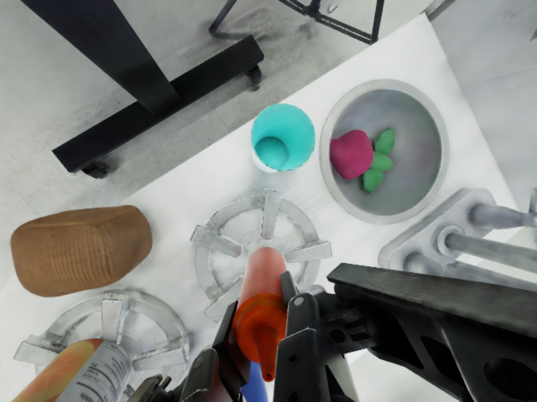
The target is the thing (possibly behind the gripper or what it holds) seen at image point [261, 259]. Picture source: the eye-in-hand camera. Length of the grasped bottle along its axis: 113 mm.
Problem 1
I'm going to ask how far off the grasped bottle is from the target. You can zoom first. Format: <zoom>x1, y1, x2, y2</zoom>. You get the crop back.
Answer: <zoom>240, 210, 420, 390</zoom>
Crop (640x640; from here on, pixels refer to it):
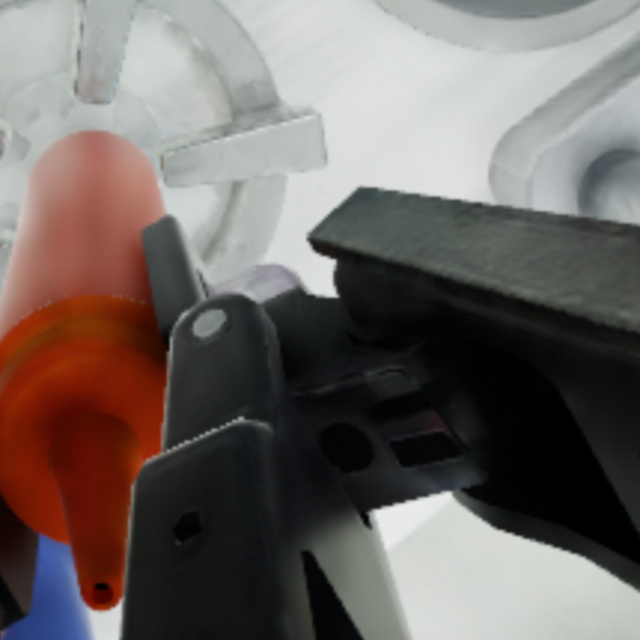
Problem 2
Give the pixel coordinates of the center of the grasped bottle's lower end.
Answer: (92, 194)
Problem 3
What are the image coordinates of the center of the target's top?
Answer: (75, 174)
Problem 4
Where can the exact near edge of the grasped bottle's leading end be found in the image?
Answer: (73, 131)
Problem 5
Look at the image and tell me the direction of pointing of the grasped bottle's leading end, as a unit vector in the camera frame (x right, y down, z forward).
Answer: [-0.02, -0.05, 1.00]
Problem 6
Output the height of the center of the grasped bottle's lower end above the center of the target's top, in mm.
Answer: 15.1 mm
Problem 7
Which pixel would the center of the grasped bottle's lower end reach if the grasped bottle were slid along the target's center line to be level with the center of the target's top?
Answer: (85, 174)
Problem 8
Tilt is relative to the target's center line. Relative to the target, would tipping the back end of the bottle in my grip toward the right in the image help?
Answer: Yes
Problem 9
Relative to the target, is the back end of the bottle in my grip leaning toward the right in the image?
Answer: No
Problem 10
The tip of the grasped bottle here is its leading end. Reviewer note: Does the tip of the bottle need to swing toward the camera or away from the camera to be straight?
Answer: The tip needs to swing 3° toward the camera.
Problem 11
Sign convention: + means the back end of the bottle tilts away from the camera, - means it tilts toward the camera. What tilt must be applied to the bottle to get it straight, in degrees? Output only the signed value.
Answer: +3
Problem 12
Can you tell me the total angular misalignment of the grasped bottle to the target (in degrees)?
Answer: 7 degrees
